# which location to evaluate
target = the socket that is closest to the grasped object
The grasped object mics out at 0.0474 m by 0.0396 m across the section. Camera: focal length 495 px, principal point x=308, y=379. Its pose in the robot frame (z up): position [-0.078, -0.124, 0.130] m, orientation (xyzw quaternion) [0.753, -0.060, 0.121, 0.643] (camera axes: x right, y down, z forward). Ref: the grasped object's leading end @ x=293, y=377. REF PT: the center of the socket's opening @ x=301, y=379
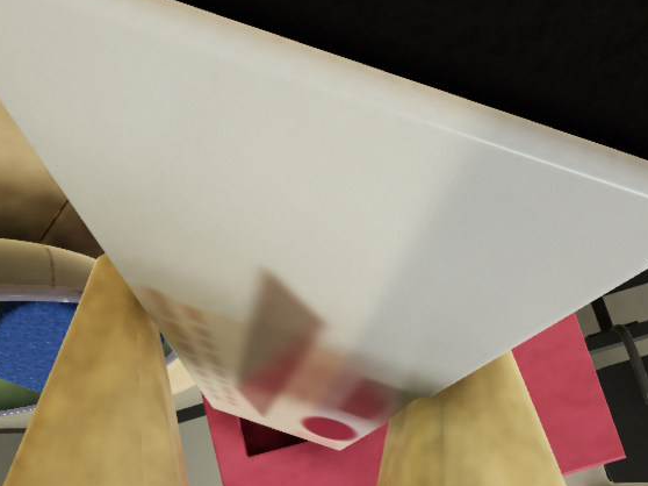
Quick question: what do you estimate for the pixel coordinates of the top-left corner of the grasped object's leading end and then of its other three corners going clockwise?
x=249, y=308, x=372, y=349, x=340, y=451, x=211, y=407
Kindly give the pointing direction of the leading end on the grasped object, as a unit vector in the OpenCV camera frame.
[-0.07, 0.22, 0.97]
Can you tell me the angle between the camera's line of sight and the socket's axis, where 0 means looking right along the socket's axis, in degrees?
10°
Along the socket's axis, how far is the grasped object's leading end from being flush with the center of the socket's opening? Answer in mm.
Unclear from nearly end-on: roughly 0 to 17 mm. A side view would help.
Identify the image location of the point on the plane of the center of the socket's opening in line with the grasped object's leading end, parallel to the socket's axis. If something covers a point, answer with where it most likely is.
x=293, y=379
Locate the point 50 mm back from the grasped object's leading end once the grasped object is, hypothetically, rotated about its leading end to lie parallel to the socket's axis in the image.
x=300, y=345
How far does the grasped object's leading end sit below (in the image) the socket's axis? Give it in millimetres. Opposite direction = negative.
0
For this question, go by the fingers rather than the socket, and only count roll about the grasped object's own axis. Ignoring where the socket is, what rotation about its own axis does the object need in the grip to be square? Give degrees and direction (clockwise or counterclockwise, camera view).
18° counterclockwise
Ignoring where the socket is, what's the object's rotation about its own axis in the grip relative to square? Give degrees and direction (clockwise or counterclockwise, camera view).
18° clockwise
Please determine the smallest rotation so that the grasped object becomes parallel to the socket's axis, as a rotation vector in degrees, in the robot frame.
[3, 0, 1]
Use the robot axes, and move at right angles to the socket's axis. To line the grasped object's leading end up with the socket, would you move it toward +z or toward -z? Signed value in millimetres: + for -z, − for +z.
-1
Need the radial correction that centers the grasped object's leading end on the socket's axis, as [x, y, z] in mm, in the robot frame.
[2.9, 0.0, 0.9]
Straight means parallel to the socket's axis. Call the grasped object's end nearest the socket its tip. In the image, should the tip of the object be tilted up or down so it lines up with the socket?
up
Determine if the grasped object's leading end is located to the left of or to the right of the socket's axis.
Left
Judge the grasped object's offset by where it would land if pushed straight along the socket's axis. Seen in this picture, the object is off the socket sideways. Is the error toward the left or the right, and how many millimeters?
Toward the left, 3 mm
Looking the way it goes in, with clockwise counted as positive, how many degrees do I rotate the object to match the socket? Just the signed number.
-33
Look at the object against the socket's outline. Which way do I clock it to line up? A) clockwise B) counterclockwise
B
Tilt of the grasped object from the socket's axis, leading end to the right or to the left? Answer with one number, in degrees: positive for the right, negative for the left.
-1
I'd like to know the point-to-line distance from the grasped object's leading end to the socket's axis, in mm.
3 mm
